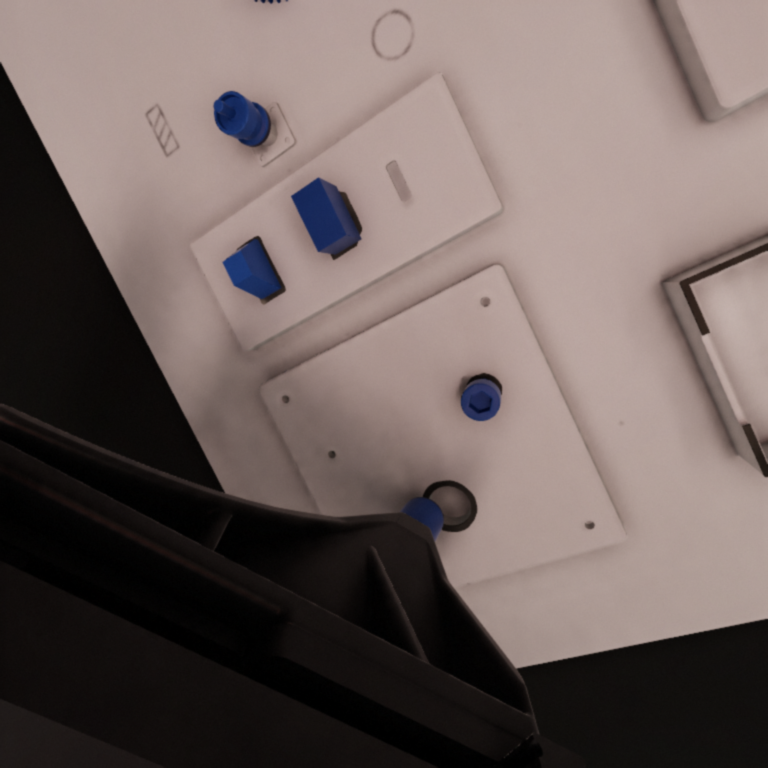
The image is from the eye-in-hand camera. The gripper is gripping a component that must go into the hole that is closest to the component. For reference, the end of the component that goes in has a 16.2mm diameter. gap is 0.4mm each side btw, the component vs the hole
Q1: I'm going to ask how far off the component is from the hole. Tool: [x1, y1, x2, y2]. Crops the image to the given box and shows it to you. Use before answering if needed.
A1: [340, 420, 500, 580]
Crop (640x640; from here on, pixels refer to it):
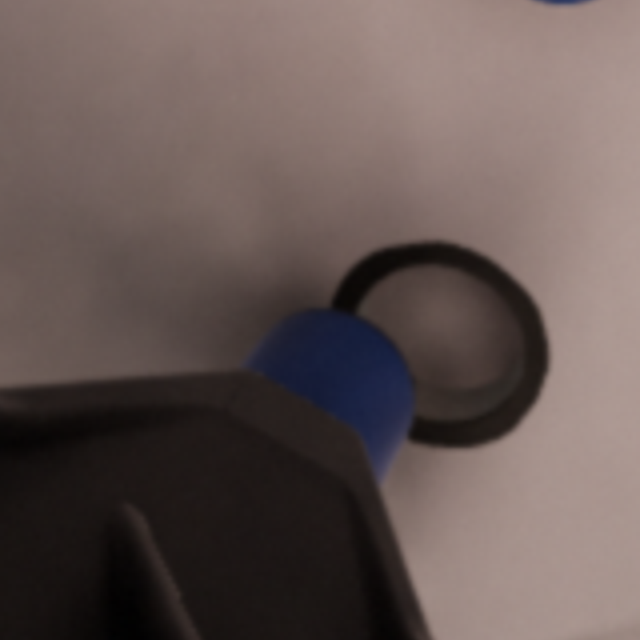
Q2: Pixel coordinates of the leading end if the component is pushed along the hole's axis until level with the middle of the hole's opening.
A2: [354, 337]
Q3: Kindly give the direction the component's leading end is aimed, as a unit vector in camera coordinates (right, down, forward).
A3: [0.33, -0.12, 0.94]
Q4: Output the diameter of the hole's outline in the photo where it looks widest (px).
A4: 177 px
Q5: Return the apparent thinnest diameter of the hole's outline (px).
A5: 155 px
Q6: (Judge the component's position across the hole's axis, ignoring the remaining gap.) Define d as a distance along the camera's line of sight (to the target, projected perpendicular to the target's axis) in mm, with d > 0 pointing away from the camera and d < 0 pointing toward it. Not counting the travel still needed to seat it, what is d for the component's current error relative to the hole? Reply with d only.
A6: 2.7
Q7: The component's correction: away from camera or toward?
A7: Toward the camera.
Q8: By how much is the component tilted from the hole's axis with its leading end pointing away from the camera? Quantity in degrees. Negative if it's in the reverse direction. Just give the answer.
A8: 3.3
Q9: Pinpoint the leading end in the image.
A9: [332, 388]
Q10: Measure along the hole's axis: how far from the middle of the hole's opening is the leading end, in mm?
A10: 11.0 mm
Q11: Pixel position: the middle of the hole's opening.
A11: [437, 346]
